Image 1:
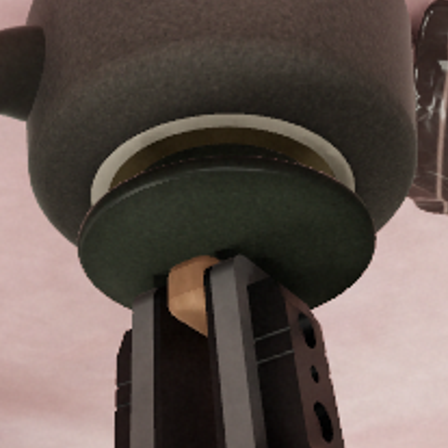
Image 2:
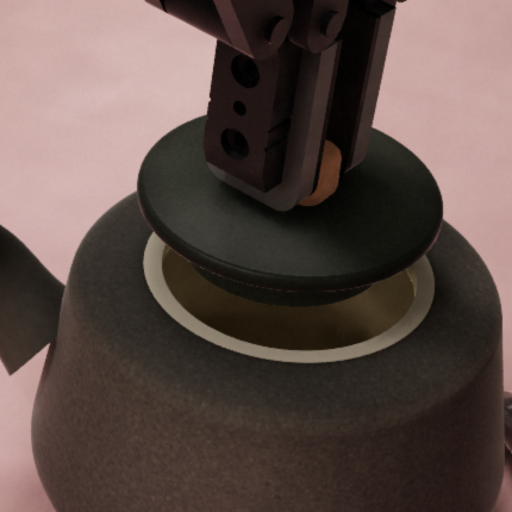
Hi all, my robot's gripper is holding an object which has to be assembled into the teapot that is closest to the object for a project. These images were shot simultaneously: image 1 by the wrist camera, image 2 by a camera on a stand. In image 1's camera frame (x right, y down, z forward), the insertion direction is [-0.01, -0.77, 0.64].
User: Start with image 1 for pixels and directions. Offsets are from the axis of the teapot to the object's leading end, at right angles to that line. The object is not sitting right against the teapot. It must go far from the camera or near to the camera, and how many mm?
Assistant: Far from the camera, by 4.0 mm.

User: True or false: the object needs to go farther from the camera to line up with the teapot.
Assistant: True
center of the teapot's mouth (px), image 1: (222, 203)
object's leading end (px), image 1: (223, 206)
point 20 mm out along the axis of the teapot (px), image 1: (226, 283)
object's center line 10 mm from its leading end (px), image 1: (225, 246)
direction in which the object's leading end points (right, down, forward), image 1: [-0.01, -0.76, 0.64]
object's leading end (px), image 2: (284, 243)
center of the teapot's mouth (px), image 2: (289, 269)
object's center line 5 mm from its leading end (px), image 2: (287, 222)
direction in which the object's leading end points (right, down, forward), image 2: [-0.10, 0.80, 0.59]
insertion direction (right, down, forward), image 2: [-0.10, 0.80, 0.59]
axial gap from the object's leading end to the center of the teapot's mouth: 3.6 mm
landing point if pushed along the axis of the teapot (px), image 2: (282, 257)
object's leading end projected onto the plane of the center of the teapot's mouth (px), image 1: (222, 192)
